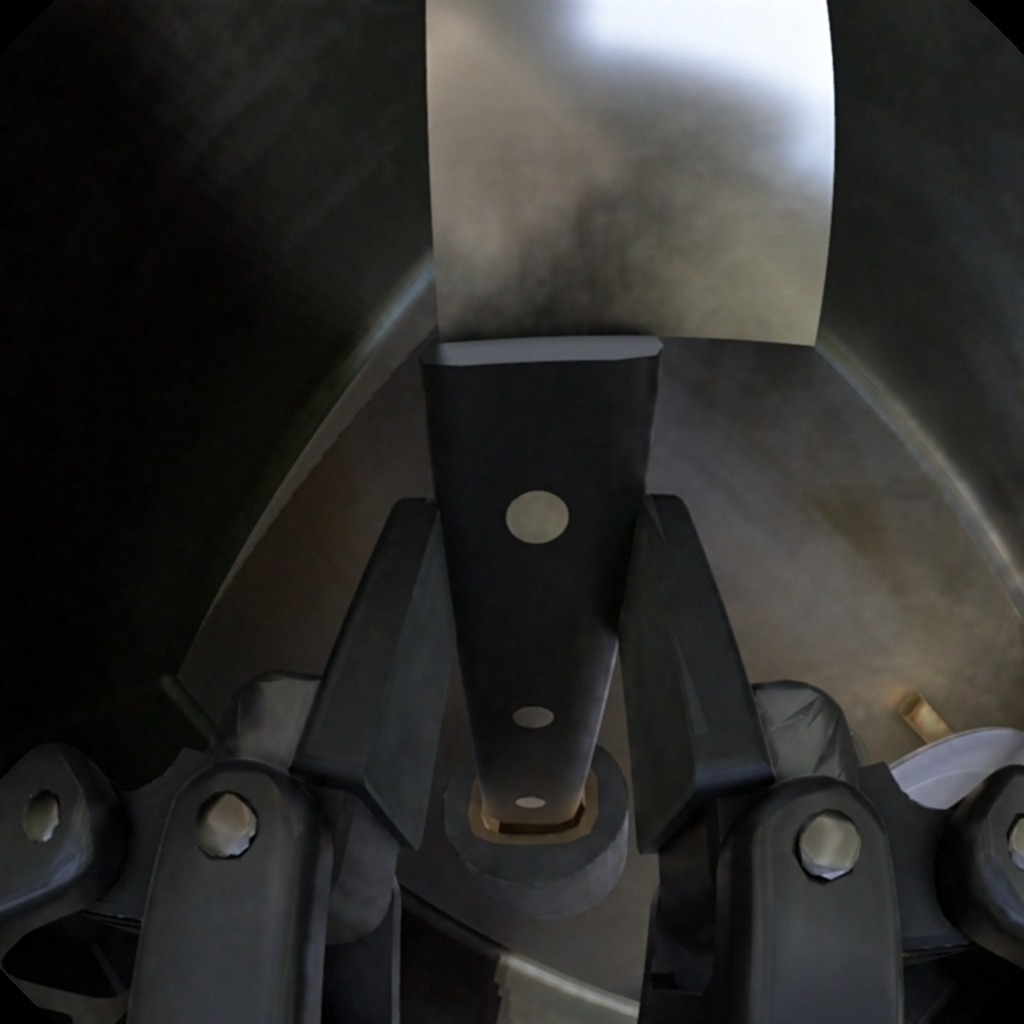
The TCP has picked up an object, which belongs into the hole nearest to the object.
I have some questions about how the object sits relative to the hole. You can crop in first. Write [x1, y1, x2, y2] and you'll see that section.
[270, 460, 720, 910]
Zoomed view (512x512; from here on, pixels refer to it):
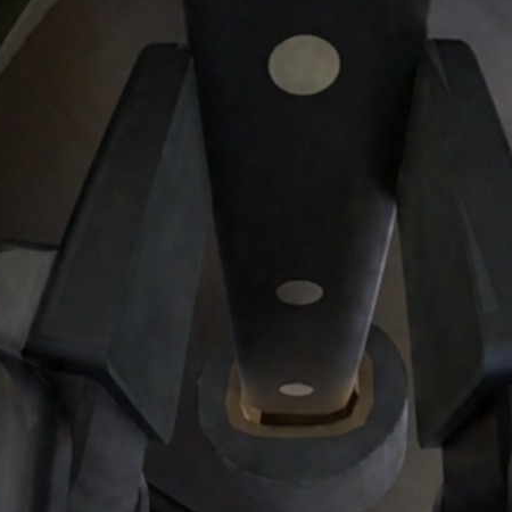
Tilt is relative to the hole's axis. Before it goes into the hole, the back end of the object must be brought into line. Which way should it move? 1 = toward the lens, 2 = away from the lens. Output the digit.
2
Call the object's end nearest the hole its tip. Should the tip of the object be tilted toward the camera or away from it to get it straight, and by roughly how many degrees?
Toward the camera, 8°
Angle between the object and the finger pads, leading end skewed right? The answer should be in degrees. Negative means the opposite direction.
0
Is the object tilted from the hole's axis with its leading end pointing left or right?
left
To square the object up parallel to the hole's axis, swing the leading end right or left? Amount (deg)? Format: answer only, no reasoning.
7° right
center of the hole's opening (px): [299, 385]
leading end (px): [297, 377]
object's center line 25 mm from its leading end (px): [298, 332]
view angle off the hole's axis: 29°
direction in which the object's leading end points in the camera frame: [0.03, 0.83, 0.55]
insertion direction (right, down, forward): [0.17, 0.87, 0.45]
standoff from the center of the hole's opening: 4.2 mm
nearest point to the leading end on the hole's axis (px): [296, 378]
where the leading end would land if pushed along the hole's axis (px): [300, 384]
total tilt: 10°
